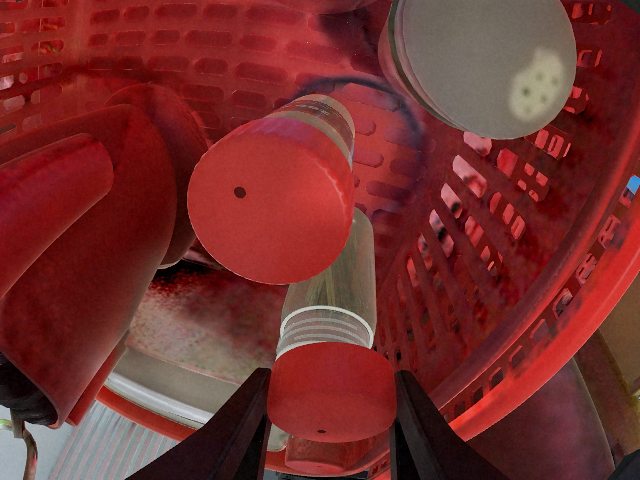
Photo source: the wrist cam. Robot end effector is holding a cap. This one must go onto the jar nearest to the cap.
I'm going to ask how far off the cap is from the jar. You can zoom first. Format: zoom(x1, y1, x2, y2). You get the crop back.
zoom(240, 230, 450, 440)
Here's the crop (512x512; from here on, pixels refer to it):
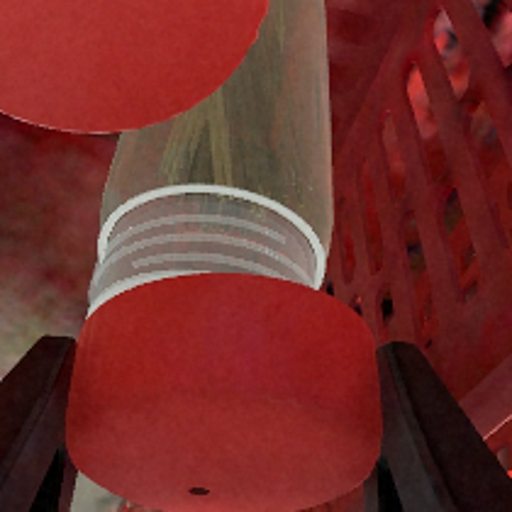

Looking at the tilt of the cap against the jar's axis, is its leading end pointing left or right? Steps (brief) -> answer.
Leading end at (226, 364)
10 mm back along its center line: (223, 424)
If it were straight, that would be at (219, 424)
The difference has a component of 4.3 px right
At about 7.46 px/mm, that's 4.3 / 7.46 = 0.6 mm
Its tail end leans asin(0.6 / 10) = 3° that way, so its leading end points left
So: left

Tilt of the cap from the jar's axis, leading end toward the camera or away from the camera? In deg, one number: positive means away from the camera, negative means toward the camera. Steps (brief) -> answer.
If it were straight, the cap would be seen about 59° from end-on
It's seen about 58° from end-on
Its tail end leans 59 - 58 = 1° toward the camera, so its leading end points away from the camera
So: 1

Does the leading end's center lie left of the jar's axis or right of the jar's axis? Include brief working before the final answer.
Leading end at (226, 364), jar at (199, 346)
Gap along the axis ≈ 3.9 mm
Pushed straight on, it lands at (228, 341)
Its miss has a component of 29.0 px right
Scale that way ≈ 6.81 px/mm
Offset = 29.0 / 6.81 = 4.3 mm
So: right

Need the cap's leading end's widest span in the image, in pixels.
300 px

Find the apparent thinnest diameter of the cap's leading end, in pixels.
158 px

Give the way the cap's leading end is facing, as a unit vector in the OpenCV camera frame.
[0.06, -0.52, 0.85]

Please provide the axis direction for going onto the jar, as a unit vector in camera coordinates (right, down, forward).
[0.12, -0.54, 0.83]

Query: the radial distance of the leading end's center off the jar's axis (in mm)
4.8 mm
